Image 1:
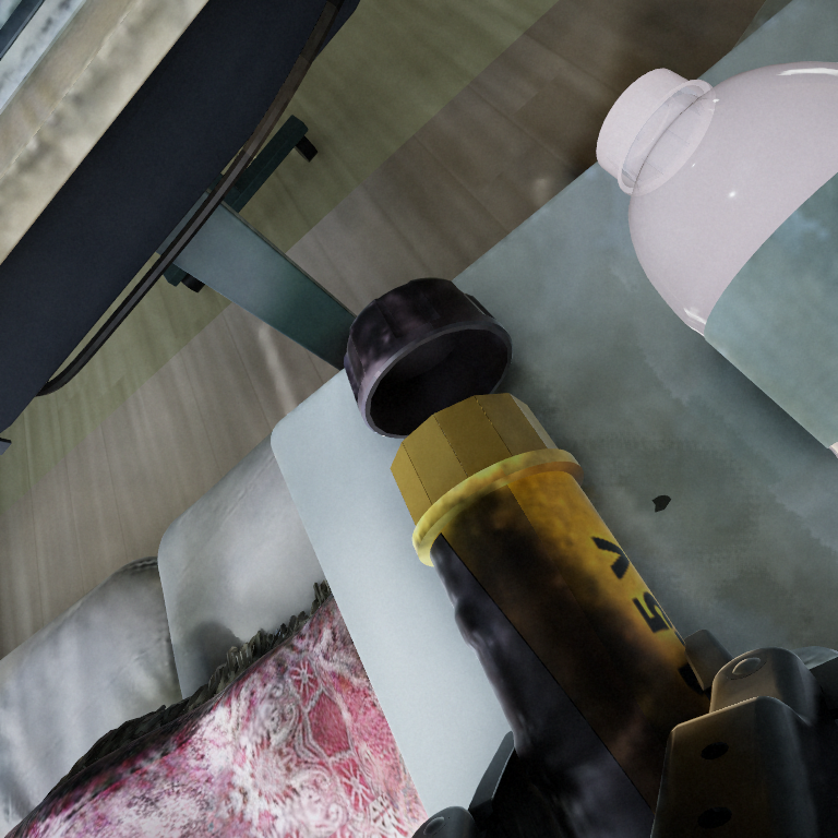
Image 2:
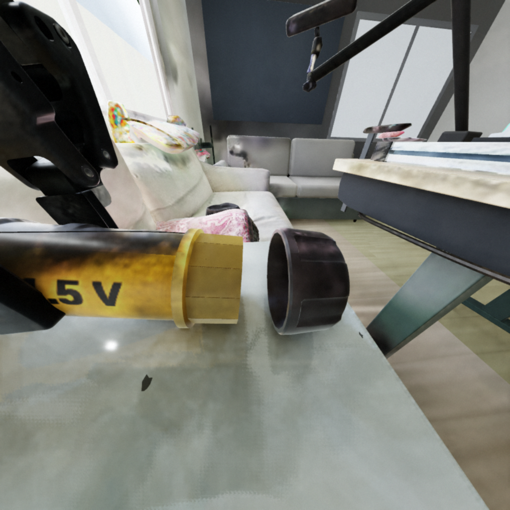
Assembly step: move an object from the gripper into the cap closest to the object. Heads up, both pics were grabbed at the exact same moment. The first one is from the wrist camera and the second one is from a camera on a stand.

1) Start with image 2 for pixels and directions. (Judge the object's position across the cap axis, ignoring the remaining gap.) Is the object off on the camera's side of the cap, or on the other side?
the other side
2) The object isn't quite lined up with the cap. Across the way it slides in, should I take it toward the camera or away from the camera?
toward
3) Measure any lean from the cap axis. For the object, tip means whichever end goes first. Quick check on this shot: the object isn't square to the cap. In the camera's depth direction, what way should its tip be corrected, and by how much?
Toward the camera, 3.0°
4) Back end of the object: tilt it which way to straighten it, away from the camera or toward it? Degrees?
Away from the camera, 3.0°
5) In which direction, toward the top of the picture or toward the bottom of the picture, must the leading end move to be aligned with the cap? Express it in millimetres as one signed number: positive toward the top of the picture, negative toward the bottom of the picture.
-0.1
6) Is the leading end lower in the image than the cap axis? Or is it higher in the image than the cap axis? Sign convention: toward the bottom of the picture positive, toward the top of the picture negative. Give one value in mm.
-0.1
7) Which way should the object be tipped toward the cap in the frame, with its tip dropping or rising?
rising
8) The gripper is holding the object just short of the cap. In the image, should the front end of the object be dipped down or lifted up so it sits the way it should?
up
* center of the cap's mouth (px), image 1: (441, 387)
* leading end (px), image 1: (461, 446)
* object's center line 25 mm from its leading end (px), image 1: (501, 516)
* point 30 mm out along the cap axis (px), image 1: (488, 465)
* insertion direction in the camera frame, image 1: [-0.42, -0.76, 0.50]
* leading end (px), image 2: (239, 278)
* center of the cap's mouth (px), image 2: (274, 278)
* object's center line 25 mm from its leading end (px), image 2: (192, 275)
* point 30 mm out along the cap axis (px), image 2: (215, 278)
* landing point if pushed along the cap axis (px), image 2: (272, 278)
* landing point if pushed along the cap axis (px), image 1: (435, 401)
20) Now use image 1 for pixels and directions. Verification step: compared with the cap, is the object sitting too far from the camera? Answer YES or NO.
YES
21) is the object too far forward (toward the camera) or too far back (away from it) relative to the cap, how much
too far back, 5.5 mm
